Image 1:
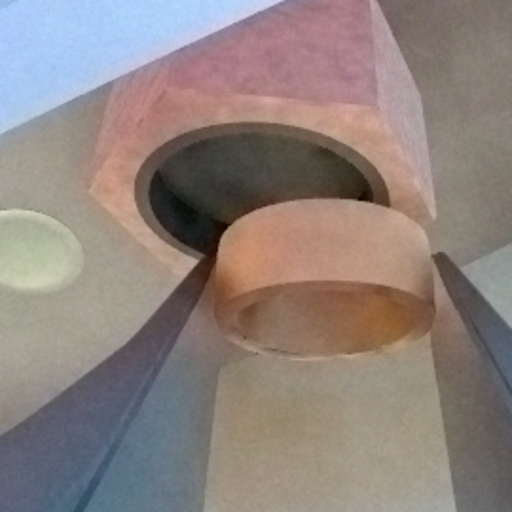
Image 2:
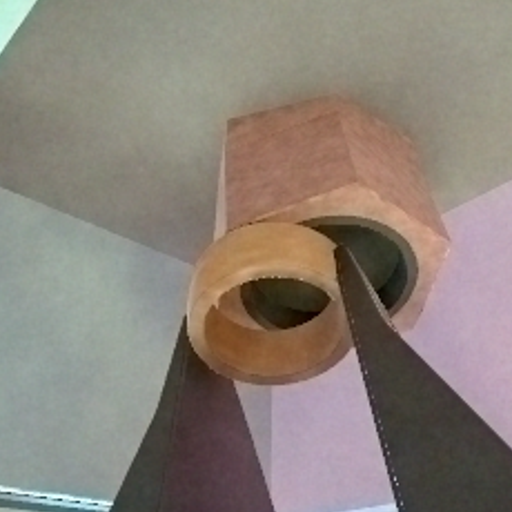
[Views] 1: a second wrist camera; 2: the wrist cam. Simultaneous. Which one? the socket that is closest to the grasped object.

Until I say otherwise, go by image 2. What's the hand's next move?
Tilt the grasped object's rear end 2.1 degrees right and 4.3 degrees to the far side, pivoting on its leading end. Shift the grasped object 15 mm right and 6 mm to the far side. Then guide it straight in.

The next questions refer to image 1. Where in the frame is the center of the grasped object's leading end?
(324, 251)

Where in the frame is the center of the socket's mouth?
(261, 208)

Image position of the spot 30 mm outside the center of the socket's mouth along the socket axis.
(252, 357)

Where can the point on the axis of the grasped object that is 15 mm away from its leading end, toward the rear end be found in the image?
(325, 322)

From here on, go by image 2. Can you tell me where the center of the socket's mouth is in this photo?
(329, 284)

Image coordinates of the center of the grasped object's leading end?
(272, 285)

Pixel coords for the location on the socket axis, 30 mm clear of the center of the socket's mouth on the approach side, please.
(347, 379)

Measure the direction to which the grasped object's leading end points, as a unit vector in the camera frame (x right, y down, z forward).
[-0.05, -0.59, 0.81]

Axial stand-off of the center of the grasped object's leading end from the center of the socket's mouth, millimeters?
3 mm

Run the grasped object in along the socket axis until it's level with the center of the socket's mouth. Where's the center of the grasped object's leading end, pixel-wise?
(271, 277)

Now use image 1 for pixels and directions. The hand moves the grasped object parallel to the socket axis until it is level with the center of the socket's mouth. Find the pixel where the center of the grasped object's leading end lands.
(324, 240)

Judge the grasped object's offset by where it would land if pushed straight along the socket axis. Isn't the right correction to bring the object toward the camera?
Yes

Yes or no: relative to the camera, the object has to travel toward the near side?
Yes
